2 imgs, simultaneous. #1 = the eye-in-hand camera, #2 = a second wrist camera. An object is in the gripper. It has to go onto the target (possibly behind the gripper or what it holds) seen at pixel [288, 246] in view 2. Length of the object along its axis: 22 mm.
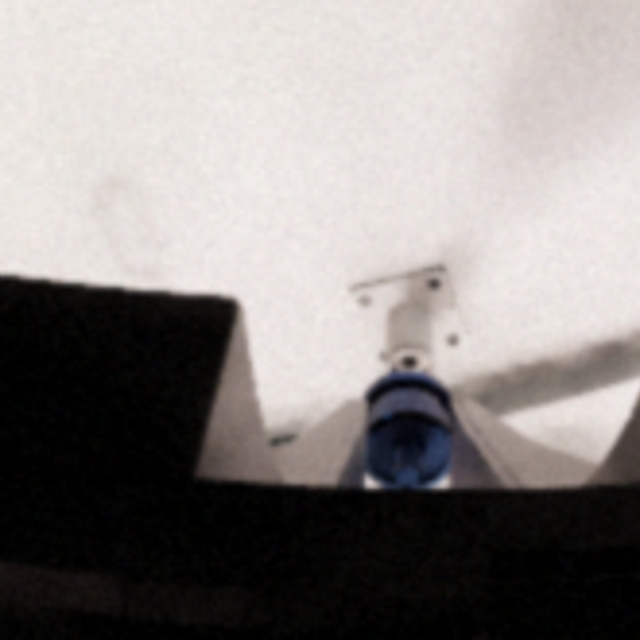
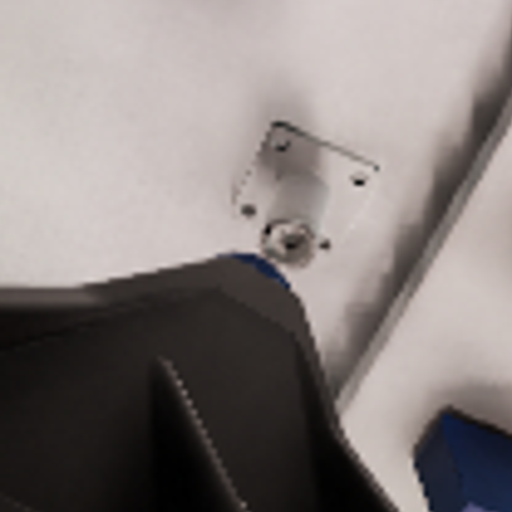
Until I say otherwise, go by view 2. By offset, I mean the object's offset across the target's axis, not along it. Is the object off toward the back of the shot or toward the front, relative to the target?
Toward the front

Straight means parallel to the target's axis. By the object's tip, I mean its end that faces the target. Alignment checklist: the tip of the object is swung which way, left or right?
right

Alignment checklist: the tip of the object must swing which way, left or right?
left

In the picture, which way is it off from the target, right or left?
left

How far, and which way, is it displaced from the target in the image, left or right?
3.6 mm left
